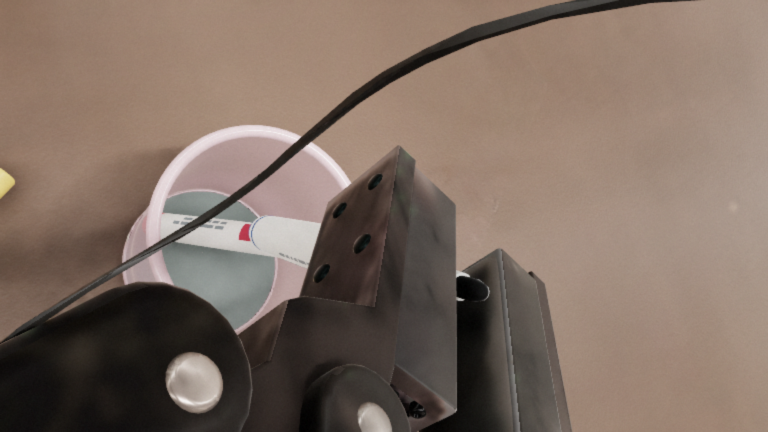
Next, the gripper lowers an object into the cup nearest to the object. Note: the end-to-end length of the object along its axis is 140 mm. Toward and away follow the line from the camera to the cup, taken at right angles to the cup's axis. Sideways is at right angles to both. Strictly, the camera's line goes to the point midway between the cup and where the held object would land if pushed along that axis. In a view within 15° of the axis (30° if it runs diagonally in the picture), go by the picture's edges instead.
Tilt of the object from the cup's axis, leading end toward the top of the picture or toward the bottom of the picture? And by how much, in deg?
11° up
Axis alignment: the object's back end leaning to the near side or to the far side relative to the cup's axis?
near side
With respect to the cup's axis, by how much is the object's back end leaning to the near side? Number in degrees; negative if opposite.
10
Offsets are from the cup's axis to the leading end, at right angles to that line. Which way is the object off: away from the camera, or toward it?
toward
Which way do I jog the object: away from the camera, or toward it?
away
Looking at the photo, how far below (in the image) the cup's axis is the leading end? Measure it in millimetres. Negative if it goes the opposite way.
-2
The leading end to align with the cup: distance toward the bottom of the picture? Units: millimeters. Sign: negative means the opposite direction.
2
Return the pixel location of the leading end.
(263,232)
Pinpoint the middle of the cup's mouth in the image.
(269,233)
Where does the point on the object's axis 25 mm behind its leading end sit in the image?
(282,237)
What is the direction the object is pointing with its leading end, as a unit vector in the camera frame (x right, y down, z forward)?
[-0.45, -0.05, 0.89]
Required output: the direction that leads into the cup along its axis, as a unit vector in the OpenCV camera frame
[-0.51, 0.19, 0.84]
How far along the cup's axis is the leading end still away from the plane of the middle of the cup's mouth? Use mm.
1 mm
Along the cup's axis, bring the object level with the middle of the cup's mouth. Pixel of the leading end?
(261,232)
